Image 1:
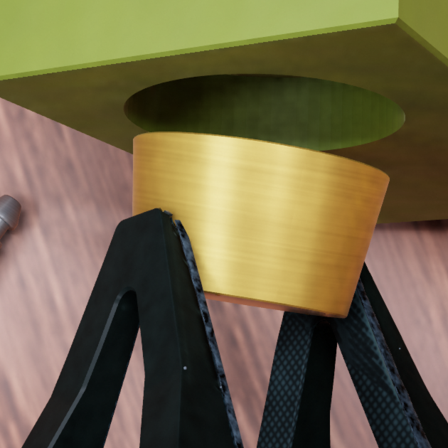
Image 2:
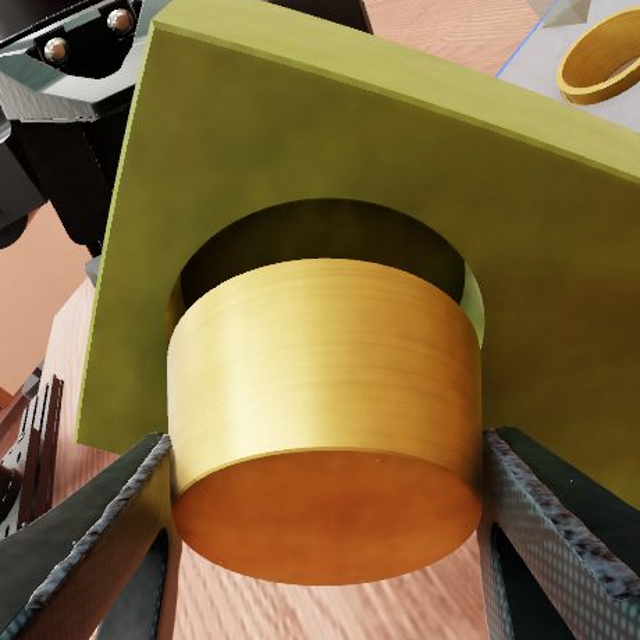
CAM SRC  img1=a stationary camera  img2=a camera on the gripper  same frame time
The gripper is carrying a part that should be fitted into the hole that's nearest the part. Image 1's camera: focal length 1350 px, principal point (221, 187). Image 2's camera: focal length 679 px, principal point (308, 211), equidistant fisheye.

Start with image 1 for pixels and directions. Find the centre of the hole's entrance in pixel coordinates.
(263, 117)
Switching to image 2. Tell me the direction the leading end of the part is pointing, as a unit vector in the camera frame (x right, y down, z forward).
[0.00, -0.60, 0.80]
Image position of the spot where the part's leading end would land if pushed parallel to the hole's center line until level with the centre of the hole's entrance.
(323, 342)
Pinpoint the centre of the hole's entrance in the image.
(325, 343)
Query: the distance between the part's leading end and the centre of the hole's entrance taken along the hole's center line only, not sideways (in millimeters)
9
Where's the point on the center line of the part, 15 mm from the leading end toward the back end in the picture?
(325, 452)
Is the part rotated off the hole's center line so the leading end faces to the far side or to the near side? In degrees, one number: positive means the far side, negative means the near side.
-9
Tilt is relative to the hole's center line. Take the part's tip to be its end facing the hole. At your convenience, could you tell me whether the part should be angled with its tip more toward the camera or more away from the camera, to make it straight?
Away
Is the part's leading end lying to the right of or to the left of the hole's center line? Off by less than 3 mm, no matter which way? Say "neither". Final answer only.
neither
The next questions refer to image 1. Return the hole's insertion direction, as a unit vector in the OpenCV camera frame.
[0.04, -0.97, 0.22]
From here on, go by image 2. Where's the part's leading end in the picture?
(324, 375)
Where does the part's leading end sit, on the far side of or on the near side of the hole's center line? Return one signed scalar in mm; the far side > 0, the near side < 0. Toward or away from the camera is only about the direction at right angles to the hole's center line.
0
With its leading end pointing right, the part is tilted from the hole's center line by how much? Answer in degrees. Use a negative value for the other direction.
1
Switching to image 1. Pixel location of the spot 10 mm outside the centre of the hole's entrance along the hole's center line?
(262, 166)
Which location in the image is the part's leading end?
(261, 158)
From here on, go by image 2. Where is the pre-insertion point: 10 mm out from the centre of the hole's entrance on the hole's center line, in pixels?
(327, 381)
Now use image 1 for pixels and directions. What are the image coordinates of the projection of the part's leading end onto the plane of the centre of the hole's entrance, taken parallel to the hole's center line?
(262, 116)
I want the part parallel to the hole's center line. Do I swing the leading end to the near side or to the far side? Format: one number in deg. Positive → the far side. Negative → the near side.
6
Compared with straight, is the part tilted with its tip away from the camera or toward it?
It's tilted with its tip toward the camera.
